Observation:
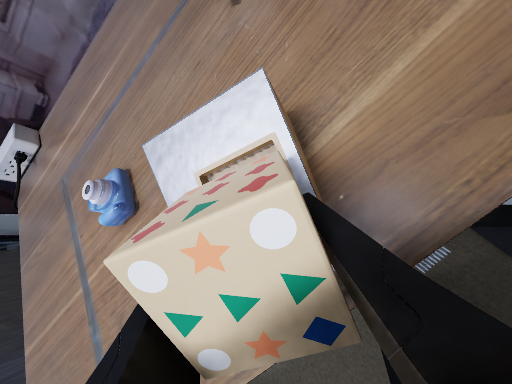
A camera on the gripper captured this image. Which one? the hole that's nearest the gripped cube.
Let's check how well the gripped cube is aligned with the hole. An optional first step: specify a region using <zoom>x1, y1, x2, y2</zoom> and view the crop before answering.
<zoom>110, 100, 370, 360</zoom>
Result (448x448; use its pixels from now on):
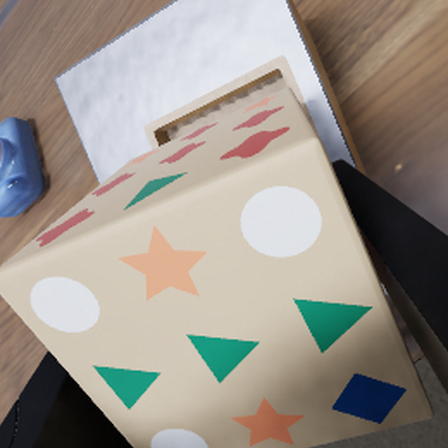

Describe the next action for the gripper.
Tilt the gripped cube's rear end 13° to the left and 12° toward the top of the picture, pivoting on its leading end. Shift the gripped cube 7.2 mm to the left and 6.6 mm toward the top of the picture. Then slide it straight in.

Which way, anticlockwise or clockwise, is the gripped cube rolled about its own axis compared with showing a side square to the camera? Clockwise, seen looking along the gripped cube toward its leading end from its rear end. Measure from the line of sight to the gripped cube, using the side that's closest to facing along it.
Anticlockwise
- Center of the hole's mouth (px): [240, 170]
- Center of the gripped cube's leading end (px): [244, 199]
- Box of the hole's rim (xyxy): [152, 67, 342, 259]
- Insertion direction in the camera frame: [0.28, -0.13, 0.95]
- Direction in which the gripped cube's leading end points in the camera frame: [0.05, -0.33, 0.94]
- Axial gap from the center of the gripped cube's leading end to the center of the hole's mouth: 17.4 mm
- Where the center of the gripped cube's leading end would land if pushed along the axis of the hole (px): [258, 188]
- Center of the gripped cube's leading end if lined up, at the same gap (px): [224, 179]
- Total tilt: 18°
